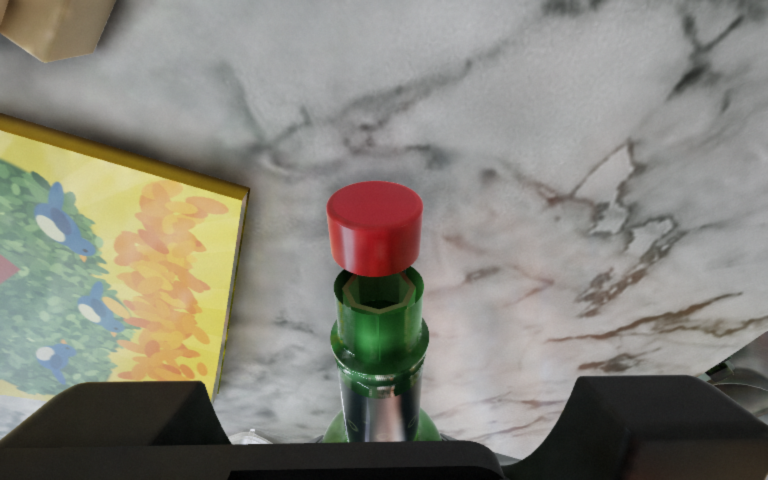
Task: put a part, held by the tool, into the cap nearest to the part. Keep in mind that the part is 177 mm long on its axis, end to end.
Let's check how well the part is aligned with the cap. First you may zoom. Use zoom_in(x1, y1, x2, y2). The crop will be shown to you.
zoom_in(240, 180, 540, 480)
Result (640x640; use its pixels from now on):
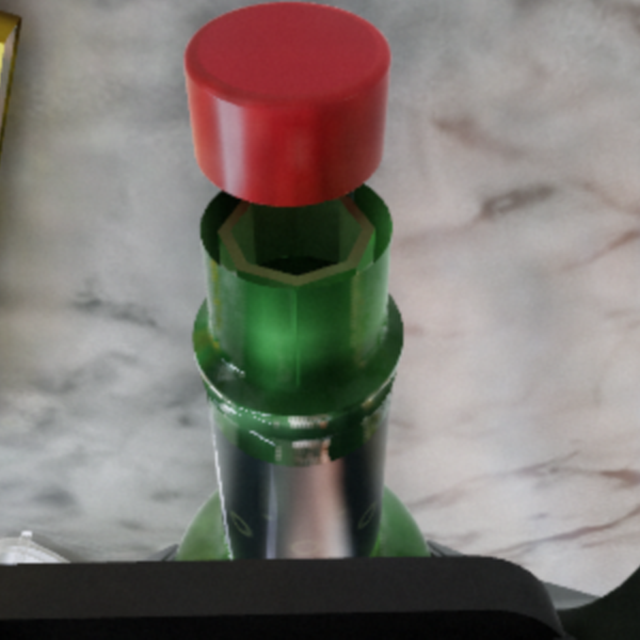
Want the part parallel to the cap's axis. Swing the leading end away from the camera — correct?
No
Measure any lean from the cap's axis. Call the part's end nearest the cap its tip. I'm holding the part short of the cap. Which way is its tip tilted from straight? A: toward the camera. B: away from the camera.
B
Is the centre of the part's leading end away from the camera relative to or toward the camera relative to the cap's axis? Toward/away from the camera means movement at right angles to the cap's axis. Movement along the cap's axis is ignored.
Toward
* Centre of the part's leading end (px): [296, 220]
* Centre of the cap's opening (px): [289, 142]
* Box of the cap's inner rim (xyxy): [198, 92, 381, 204]
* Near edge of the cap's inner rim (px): [290, 205]
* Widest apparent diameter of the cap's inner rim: 183 px
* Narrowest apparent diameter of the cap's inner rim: 111 px
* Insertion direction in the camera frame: [0.00, -0.80, -0.60]
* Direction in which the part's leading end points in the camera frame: [-0.01, -0.86, -0.52]
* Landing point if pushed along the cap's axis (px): [296, 194]
